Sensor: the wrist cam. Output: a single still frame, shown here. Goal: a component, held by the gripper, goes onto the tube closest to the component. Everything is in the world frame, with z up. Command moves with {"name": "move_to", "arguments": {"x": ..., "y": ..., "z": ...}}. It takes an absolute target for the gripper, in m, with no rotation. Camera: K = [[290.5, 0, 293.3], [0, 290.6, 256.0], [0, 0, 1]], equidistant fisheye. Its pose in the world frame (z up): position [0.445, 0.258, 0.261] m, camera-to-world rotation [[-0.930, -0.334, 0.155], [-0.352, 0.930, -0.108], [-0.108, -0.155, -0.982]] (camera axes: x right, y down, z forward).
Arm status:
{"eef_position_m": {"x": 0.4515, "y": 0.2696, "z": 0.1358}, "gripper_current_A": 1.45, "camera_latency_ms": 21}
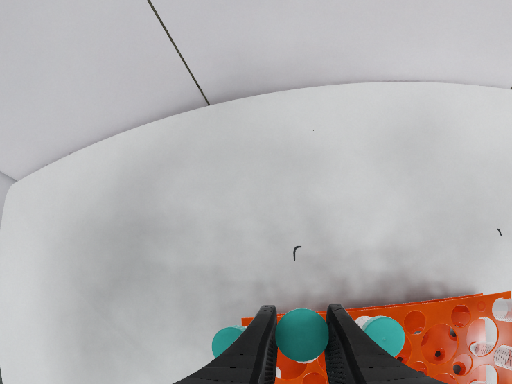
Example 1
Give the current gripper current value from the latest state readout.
1.45 A

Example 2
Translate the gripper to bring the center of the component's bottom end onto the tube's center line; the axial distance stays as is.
{"name": "move_to", "arguments": {"x": 0.4488, "y": 0.2769, "z": 0.1358}}
